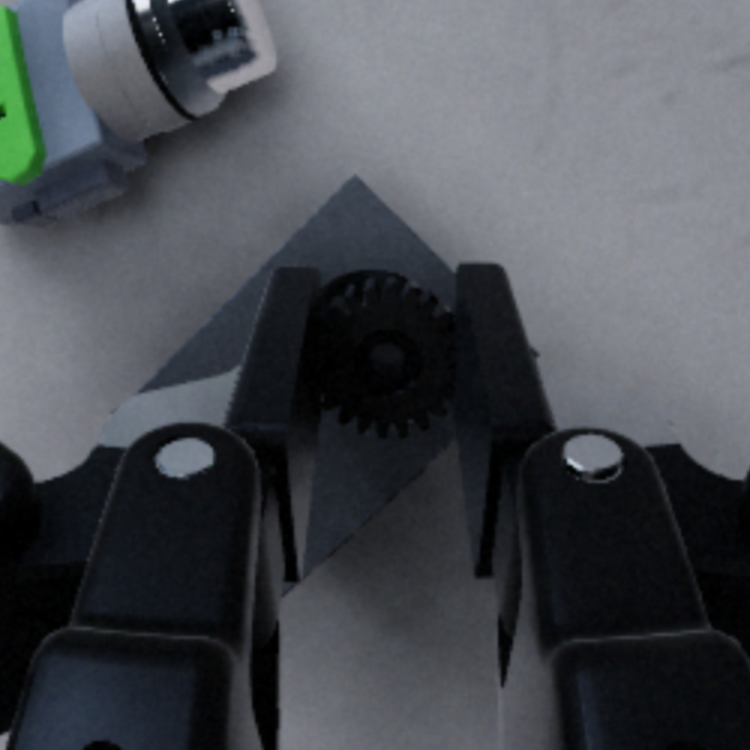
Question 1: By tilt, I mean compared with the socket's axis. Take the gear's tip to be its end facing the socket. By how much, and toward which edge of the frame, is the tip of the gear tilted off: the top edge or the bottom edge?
6° toward the top edge
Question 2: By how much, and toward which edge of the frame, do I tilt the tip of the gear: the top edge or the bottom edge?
6° toward the bottom edge
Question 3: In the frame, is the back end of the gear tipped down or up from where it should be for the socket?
down
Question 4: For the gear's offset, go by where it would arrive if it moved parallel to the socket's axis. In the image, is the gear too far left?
No
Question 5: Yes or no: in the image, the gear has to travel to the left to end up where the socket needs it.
Yes
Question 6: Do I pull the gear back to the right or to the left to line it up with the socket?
left
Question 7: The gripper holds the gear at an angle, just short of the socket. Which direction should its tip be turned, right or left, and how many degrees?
Right, 5 degrees
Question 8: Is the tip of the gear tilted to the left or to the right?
The tip is tilted to the left.
